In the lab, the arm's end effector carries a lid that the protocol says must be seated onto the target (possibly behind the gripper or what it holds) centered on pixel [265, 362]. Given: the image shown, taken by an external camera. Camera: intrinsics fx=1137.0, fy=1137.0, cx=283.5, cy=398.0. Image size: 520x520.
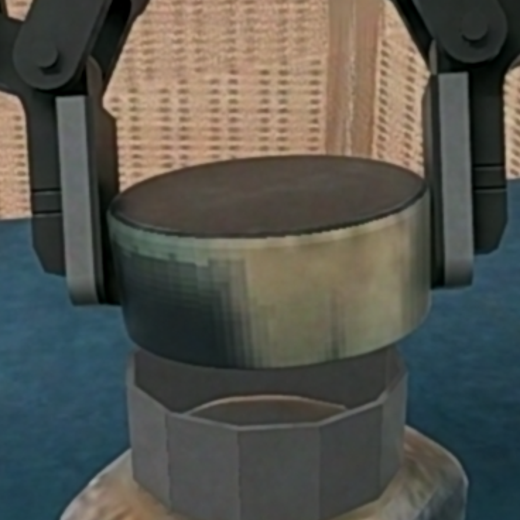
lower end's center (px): [277, 309]
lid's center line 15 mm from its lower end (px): [271, 237]
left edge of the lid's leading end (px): [124, 320]
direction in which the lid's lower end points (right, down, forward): [0.07, 0.91, 0.42]
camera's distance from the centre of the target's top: 22.1 cm
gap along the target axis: 6.9 mm
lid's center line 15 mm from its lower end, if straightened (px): [276, 238]
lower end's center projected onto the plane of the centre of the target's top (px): [277, 341]

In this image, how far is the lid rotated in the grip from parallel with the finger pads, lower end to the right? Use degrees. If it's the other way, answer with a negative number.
0

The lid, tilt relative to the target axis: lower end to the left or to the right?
right

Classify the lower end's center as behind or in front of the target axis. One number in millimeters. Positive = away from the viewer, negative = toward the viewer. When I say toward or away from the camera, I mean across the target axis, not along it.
9.8

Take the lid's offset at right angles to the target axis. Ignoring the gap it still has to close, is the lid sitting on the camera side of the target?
No

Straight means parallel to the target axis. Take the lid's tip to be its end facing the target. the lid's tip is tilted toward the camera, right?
yes

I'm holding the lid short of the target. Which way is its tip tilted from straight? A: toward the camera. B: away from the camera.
A
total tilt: 5°
